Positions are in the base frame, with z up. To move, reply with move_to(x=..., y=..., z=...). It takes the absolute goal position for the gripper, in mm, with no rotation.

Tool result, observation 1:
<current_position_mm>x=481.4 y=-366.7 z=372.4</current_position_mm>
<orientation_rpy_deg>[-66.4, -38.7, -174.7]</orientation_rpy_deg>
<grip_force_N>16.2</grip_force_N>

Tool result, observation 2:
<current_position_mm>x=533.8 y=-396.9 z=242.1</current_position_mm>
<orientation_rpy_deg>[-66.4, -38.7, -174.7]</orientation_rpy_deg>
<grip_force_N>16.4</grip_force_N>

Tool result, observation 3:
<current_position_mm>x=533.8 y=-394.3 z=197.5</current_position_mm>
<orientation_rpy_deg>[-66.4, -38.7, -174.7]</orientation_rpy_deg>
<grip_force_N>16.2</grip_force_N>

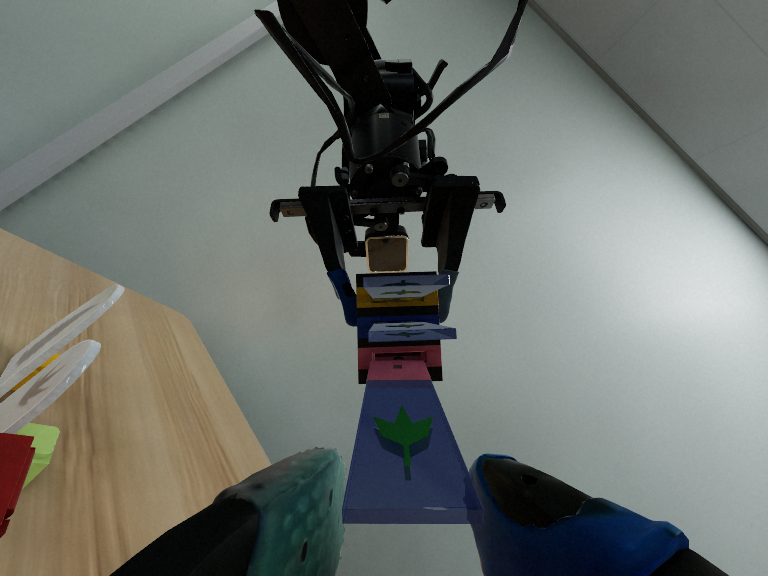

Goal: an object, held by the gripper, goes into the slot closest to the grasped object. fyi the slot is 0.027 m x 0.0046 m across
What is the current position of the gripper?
x=533.8 y=-394.3 z=197.5

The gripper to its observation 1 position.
move_to(x=481.4, y=-366.7, z=372.4)

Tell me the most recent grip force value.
16.2 N

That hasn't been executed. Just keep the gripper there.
move_to(x=533.8, y=-394.3, z=197.5)
